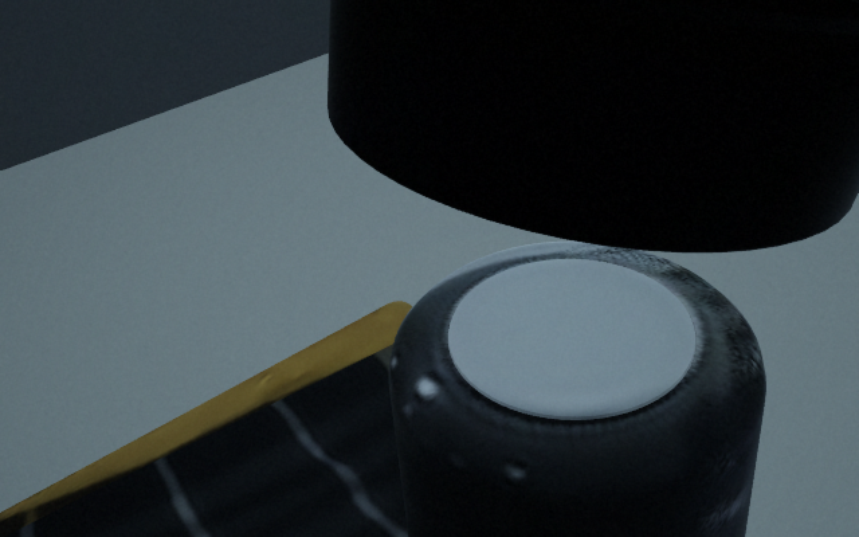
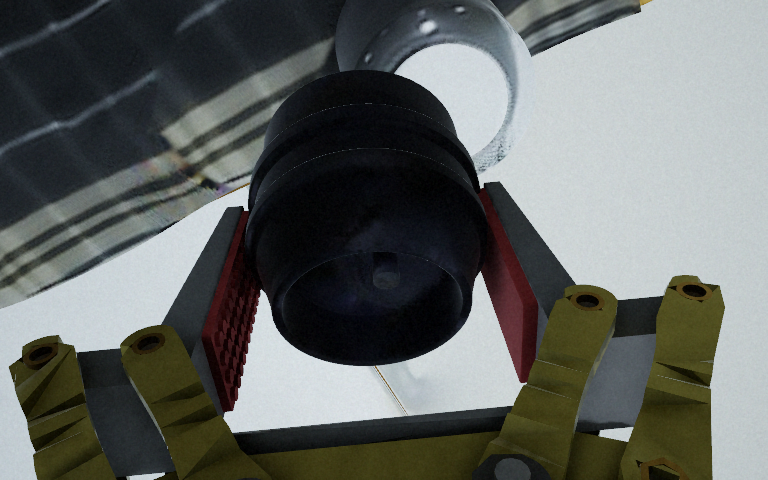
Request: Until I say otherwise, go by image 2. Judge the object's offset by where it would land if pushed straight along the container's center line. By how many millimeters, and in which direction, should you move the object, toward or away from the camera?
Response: 16.1 mm away from the camera

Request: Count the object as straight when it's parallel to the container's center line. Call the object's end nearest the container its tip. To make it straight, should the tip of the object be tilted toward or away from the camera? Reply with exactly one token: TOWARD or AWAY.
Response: AWAY

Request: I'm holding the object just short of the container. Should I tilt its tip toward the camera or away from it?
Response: Away from the camera.

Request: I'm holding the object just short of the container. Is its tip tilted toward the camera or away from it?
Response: Toward the camera.

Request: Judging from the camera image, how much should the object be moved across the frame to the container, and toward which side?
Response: 32.2 mm toward the right
